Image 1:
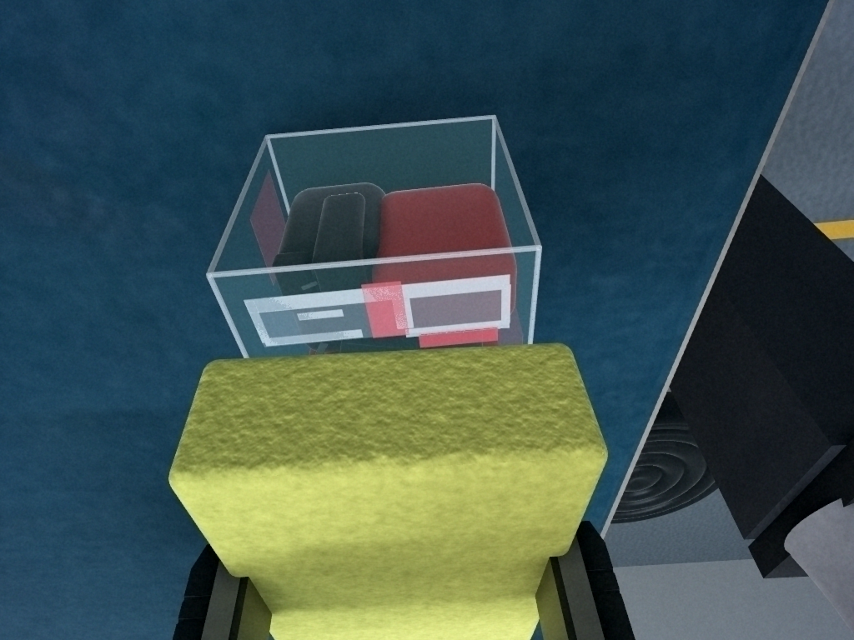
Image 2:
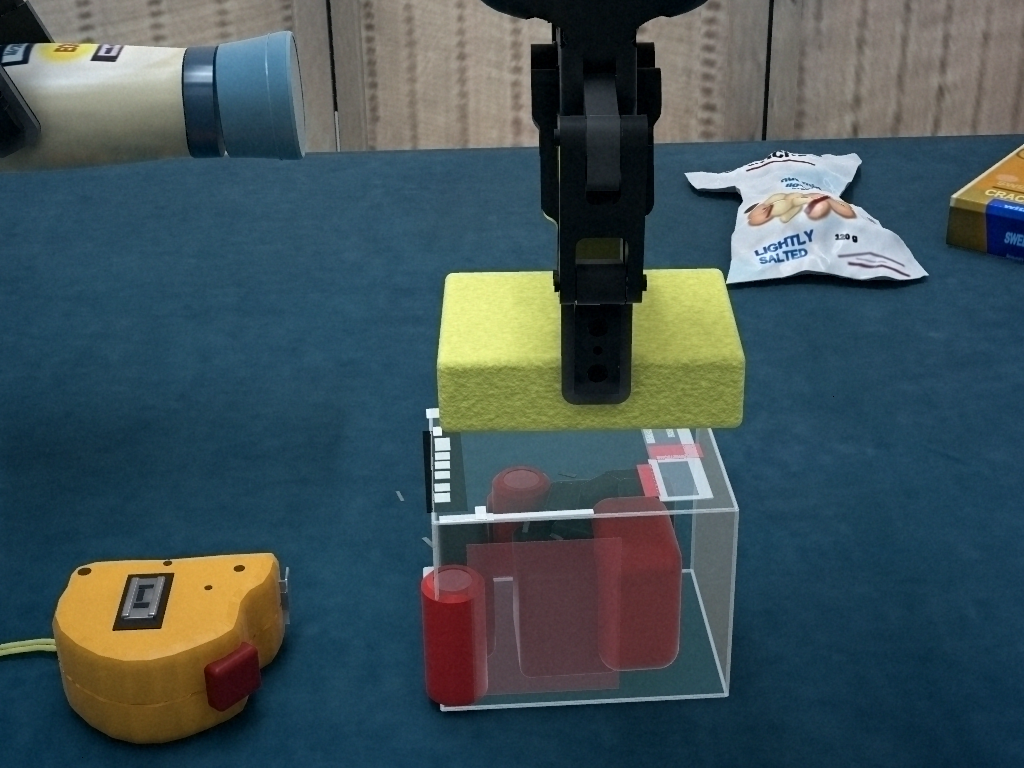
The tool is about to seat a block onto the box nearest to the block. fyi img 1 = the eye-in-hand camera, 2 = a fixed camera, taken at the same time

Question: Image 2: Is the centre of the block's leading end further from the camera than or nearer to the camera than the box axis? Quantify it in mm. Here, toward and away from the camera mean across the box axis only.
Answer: 0.9 mm nearer

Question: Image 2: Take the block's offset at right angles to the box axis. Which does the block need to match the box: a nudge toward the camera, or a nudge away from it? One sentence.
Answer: It needs a nudge away from the camera.

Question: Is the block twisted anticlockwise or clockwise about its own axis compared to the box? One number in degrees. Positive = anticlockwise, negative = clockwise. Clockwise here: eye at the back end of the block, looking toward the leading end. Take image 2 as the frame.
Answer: -4

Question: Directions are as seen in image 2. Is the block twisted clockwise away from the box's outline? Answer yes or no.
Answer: Yes

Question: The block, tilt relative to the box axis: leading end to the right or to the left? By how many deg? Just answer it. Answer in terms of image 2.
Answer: 0°

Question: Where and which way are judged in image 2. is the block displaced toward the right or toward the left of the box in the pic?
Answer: toward the right

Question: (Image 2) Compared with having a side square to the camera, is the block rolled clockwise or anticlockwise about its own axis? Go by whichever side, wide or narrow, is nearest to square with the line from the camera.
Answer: Anticlockwise

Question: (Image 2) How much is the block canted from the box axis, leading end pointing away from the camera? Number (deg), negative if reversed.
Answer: 1

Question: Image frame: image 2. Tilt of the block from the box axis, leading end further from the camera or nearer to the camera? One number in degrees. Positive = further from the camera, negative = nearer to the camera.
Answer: 1

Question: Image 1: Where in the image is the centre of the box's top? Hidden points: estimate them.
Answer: [397, 399]

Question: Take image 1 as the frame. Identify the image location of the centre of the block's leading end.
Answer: [400, 477]

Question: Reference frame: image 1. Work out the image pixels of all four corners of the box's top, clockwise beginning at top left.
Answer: [201, 274], [544, 246], [521, 478], [304, 494]

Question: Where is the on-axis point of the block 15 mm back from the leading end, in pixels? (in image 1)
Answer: [402, 536]

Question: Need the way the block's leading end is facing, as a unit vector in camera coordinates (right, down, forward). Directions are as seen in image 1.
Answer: [-0.06, -0.69, 0.73]

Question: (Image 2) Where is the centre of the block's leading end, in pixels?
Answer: [587, 381]

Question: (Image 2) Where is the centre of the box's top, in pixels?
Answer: [571, 454]

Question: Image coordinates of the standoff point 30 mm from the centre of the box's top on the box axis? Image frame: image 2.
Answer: [571, 378]

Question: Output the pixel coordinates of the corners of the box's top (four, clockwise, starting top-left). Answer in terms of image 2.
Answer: [421, 407], [701, 395], [741, 508], [424, 523]

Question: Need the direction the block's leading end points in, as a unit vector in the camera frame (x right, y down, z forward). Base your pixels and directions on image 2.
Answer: [0.02, 0.88, 0.48]

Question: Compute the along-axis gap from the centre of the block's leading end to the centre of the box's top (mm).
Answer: 29.3

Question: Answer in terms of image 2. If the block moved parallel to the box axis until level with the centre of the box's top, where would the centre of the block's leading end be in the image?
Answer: [586, 456]

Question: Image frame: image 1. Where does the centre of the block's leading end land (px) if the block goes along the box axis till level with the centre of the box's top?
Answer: [399, 388]
